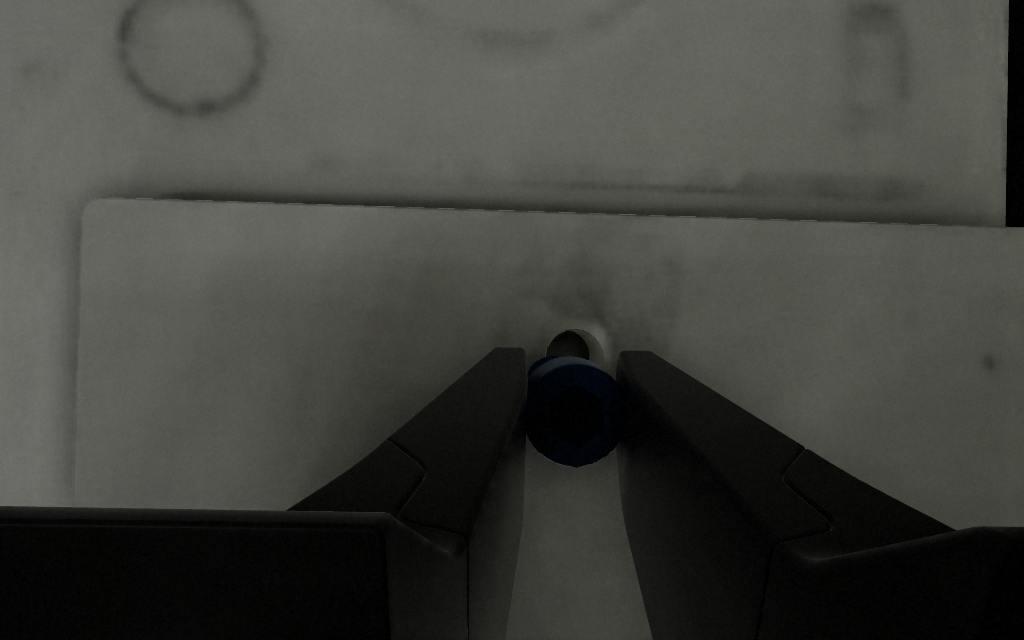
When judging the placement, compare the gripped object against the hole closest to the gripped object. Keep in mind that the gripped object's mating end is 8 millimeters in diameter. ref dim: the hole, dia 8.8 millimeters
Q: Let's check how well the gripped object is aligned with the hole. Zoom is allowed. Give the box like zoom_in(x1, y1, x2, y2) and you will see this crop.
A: zoom_in(480, 270, 680, 470)
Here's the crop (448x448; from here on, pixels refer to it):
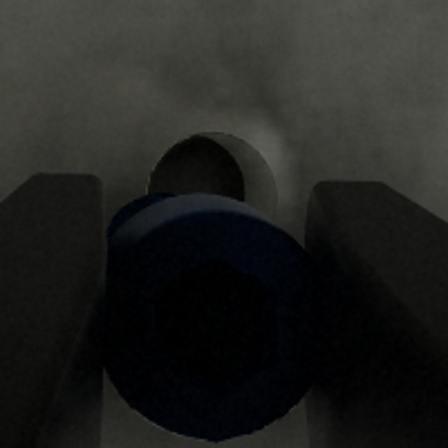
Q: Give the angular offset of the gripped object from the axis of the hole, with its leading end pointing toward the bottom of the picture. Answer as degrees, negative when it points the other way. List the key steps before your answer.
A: Leading end at (159, 251)
20 mm back along its center line: (197, 301)
If it were straight, that would be at (199, 271)
The difference has a component of 30.4 px toward the bottom of the picture
At about 17.4 px/mm, that's 30.4 / 17.4 = 1.7 mm
Its rear end leans asin(1.7 / 20) = 5° that way, so its leading end points toward the top of the picture
Answer: -5
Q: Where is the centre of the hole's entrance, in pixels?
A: (211, 198)
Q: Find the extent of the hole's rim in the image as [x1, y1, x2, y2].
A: [148, 133, 275, 261]
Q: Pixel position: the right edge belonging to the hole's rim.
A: (276, 198)
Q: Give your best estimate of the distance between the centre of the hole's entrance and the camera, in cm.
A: 13.4 cm
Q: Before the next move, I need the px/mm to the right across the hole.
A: 14.4
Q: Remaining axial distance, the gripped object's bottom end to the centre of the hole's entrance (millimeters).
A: Hard to tell from nearly end-on: roughly 0 to 5 mm. A look from the side would help.
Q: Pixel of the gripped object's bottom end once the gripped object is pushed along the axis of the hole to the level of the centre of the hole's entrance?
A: (157, 249)
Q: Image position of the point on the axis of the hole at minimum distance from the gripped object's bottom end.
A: (215, 198)
